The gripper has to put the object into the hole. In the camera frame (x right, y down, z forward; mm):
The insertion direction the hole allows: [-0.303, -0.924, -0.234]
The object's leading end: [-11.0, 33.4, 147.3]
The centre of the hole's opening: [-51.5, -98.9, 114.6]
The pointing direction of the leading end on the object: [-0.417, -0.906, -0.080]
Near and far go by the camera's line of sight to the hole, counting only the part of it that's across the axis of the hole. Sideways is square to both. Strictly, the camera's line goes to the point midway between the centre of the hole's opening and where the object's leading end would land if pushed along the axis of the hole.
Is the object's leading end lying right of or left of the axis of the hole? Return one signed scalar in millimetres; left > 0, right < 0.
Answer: 2.8

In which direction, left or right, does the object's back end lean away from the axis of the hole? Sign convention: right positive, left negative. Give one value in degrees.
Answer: 5.2

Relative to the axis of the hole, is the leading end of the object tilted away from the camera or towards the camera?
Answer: Away
